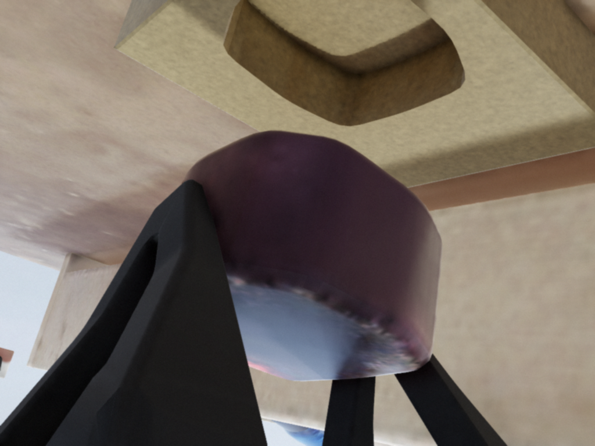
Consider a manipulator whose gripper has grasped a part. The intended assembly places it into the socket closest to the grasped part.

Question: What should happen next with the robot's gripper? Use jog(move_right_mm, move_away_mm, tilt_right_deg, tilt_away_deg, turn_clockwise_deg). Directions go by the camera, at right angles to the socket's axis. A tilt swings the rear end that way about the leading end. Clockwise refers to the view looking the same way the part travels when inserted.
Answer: jog(-0.6, 0.4, 0, 10, 0)
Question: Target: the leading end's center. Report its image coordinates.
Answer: (306, 213)
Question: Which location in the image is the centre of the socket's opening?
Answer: (339, 61)
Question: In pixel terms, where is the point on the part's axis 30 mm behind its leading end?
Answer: (283, 319)
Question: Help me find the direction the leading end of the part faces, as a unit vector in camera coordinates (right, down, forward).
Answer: [0.20, -0.85, 0.48]
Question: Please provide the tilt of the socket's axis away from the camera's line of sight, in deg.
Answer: 55.8°
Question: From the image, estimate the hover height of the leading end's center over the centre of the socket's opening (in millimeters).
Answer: 48.1 mm
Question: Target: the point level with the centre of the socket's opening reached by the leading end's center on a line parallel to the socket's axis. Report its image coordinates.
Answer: (341, 61)
